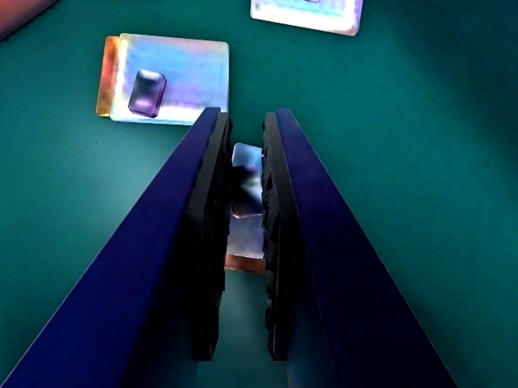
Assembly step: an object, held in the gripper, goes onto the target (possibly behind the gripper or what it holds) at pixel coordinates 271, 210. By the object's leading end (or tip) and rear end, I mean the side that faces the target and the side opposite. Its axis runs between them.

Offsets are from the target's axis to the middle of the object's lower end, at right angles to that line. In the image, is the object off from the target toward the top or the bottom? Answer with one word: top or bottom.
top

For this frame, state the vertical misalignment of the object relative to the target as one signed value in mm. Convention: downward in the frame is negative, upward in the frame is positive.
+4.3 mm

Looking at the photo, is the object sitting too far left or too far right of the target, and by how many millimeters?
Too far left, 8.2 mm

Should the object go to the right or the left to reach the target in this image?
The right
